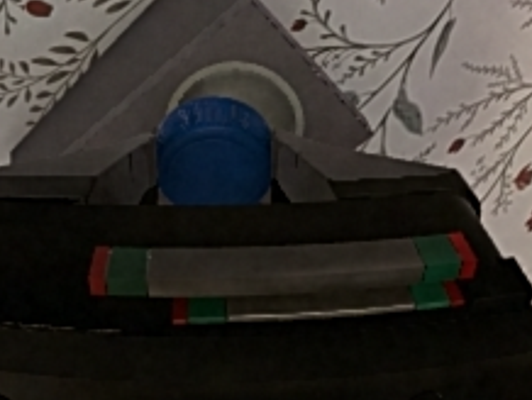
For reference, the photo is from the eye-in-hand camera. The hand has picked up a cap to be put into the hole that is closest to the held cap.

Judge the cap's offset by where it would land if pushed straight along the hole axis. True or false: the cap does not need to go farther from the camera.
False
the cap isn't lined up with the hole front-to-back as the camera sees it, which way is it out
forward, toward the camera
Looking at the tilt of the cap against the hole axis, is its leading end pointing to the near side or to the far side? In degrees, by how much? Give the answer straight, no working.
9 degrees to the near side
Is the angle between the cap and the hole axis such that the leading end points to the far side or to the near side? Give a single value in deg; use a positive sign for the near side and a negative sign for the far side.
9
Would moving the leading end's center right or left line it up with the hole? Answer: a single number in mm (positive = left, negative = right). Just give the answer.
-5.3
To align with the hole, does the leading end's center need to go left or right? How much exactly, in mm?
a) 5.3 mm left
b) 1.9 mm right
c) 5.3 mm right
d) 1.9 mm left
c
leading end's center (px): (214, 145)
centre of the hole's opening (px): (234, 126)
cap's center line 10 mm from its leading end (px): (213, 169)
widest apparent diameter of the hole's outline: 123 px
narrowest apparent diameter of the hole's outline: 110 px
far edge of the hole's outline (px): (233, 179)
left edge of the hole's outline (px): (173, 125)
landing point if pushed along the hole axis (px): (215, 119)
